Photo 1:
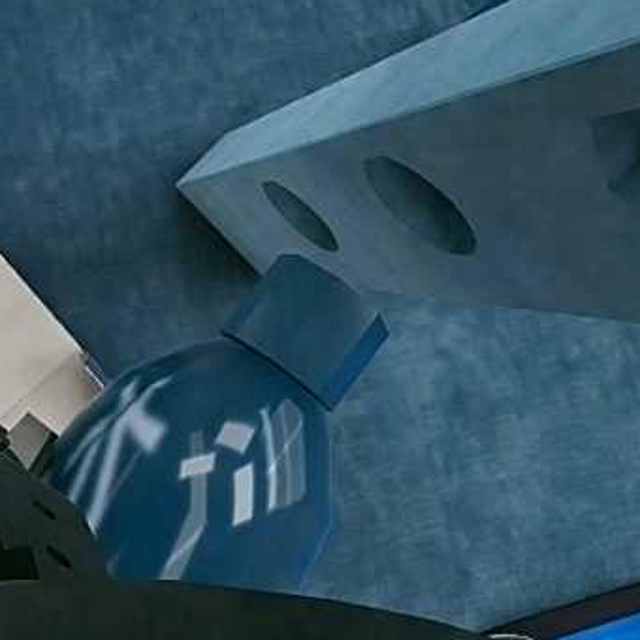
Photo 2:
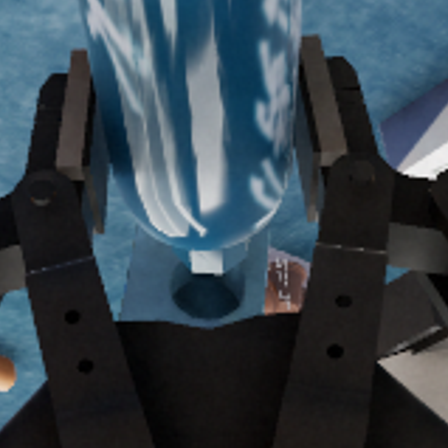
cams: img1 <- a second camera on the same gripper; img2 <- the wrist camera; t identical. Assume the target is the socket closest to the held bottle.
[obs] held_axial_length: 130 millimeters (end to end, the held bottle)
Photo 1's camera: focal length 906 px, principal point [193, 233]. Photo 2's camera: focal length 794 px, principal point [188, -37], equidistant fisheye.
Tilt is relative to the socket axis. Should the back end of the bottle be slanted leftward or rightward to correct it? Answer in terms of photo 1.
It should be slanted leftward.
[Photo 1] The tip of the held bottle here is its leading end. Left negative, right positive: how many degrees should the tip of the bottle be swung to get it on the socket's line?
6°
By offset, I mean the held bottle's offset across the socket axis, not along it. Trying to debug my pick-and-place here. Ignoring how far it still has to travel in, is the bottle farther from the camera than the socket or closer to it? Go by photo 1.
Farther
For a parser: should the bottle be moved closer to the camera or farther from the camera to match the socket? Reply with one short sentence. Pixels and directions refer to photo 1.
It should be moved closer to the camera.
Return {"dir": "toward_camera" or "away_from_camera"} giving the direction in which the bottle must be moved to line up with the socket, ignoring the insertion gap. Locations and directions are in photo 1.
{"dir": "toward_camera"}
